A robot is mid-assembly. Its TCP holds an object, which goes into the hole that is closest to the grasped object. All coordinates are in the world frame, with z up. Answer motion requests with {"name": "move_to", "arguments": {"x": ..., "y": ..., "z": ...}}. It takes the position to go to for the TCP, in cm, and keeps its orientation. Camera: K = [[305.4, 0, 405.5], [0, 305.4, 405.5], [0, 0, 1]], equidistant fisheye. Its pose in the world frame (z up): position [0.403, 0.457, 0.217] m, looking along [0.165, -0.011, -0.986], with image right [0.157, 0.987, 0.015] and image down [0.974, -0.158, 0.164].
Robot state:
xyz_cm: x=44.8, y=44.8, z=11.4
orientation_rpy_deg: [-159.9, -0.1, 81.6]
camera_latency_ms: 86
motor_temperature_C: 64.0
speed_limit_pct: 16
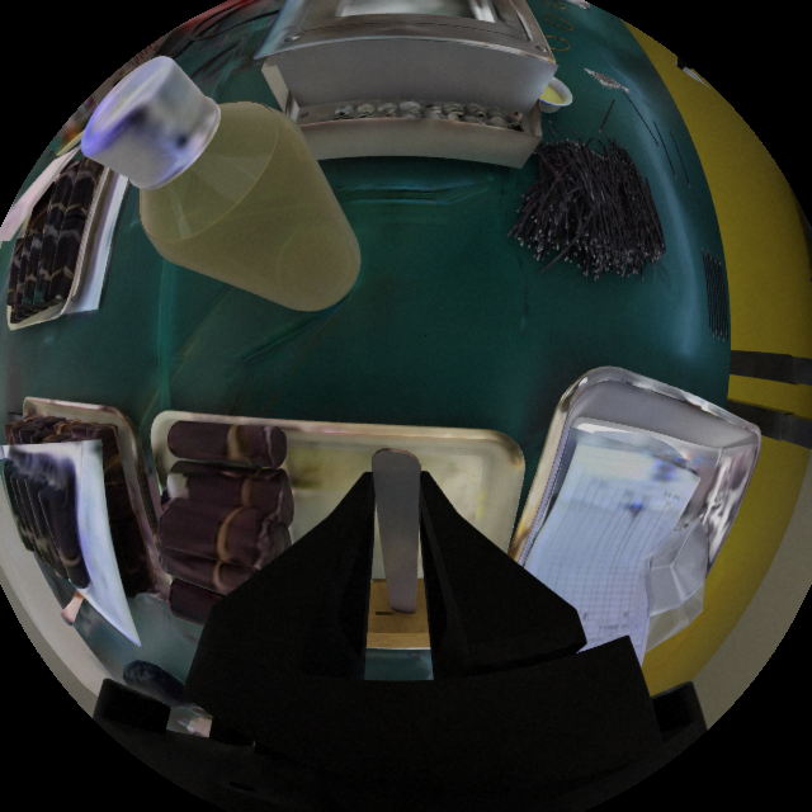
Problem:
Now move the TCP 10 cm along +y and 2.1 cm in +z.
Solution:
{"name": "move_to", "arguments": {"x": 44.8, "y": 54.8, "z": 13.5}}
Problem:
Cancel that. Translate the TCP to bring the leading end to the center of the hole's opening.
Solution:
{"name": "move_to", "arguments": {"x": 44.8, "y": 43.8, "z": 11.4}}
